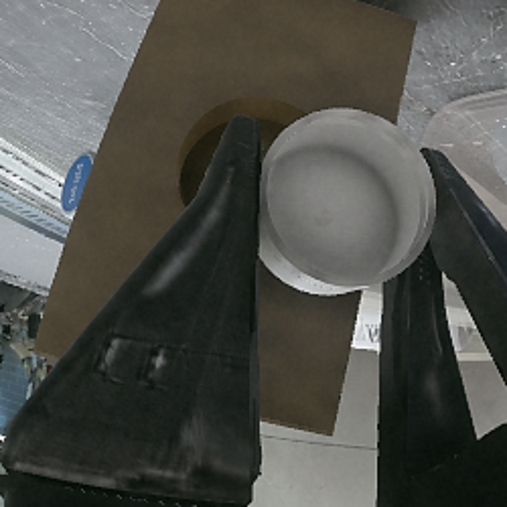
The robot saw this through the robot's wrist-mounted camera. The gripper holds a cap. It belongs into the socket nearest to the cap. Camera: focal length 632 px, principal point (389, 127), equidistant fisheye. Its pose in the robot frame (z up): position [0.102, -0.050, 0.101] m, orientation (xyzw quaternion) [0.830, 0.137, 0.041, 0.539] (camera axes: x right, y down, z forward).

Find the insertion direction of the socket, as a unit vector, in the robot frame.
[0.00, -1.00, 0.00]

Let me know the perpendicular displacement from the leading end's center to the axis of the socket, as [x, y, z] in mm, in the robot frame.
[-13.4, 0.0, -12.1]

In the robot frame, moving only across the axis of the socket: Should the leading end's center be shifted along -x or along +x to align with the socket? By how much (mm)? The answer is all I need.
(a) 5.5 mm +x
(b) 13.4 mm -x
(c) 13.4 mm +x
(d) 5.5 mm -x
b

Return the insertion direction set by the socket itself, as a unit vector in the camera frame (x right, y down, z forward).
[-0.27, 0.38, 0.88]

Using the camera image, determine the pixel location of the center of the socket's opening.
(258, 171)

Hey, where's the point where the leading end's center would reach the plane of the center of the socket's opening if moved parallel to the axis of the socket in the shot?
(312, 235)

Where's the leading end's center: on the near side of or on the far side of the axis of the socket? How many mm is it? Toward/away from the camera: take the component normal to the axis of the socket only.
Near side, 8.3 mm

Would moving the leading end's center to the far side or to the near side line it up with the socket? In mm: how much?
Far side, 8.3 mm

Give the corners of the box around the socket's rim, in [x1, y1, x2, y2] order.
[176, 96, 339, 252]

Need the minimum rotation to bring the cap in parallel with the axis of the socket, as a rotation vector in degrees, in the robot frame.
[-3, 0, 3]

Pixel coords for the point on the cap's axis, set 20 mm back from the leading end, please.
(349, 194)

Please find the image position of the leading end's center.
(323, 219)

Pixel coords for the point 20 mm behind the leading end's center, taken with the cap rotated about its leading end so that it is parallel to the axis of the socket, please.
(345, 188)

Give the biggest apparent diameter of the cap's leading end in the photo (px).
153 px

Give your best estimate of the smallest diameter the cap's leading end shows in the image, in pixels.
145 px

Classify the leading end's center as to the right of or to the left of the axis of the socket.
Right

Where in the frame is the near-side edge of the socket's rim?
(225, 245)

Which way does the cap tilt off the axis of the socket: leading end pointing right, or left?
Left

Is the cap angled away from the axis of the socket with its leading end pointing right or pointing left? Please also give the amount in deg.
Left, 3°

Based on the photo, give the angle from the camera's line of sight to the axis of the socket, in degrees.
19°

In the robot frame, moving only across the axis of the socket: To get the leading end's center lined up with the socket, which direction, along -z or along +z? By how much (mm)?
-z, 12.1 mm
